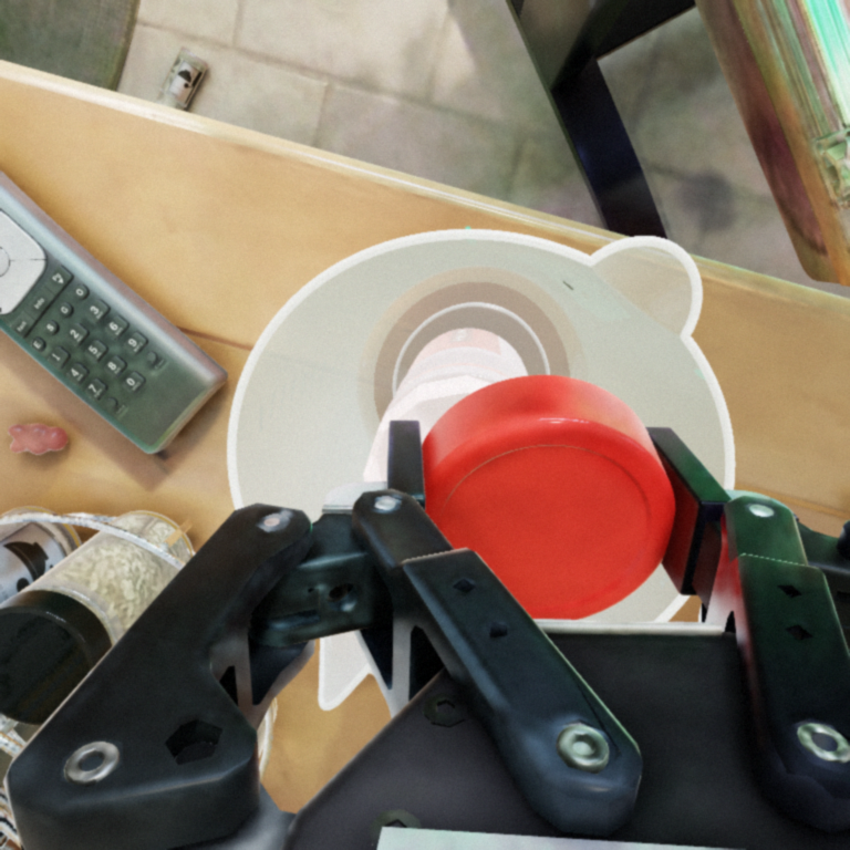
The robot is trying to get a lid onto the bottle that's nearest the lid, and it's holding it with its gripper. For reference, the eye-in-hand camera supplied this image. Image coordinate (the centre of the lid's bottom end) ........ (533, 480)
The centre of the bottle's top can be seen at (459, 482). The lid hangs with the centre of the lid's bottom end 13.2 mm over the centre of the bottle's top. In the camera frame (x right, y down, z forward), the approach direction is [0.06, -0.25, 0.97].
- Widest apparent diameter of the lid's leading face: 242 px
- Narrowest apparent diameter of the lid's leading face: 194 px
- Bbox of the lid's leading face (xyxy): [414, 374, 654, 570]
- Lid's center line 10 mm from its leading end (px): (538, 506)
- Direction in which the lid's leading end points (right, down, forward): [0.01, -0.50, 0.86]
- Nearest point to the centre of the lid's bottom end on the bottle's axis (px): (458, 500)
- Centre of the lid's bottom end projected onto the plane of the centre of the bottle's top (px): (528, 463)
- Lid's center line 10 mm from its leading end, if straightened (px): (537, 495)

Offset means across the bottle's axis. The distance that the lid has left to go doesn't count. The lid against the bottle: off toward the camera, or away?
toward the camera

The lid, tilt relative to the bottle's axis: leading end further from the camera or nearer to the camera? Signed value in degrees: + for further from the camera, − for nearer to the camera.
-16

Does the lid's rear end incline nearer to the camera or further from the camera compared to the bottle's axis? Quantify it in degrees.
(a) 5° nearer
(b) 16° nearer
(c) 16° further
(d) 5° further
c

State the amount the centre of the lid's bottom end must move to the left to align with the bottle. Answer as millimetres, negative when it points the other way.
17.5

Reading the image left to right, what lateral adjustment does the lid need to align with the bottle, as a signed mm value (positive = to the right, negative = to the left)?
-17.5 mm

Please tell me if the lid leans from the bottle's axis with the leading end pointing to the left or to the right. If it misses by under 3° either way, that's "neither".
neither
